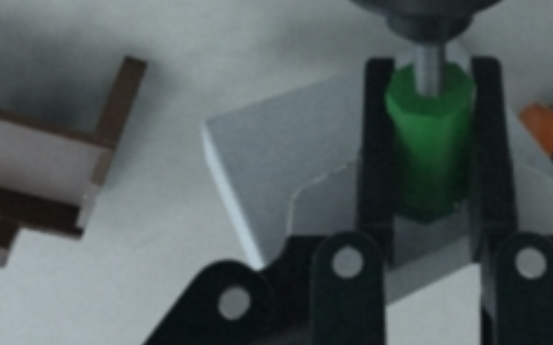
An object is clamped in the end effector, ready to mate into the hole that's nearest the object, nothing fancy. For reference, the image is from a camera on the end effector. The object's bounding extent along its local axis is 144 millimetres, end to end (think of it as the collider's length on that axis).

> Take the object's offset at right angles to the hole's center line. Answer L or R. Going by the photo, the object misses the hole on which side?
R
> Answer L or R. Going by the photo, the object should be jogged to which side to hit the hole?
L
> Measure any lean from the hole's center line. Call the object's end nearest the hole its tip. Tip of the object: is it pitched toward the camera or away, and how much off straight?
Toward, 3.6°
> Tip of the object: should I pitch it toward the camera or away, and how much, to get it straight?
Away, 3.6°
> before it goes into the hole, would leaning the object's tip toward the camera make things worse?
yes
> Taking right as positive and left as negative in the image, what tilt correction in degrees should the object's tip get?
-10.2°
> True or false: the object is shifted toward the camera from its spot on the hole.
True
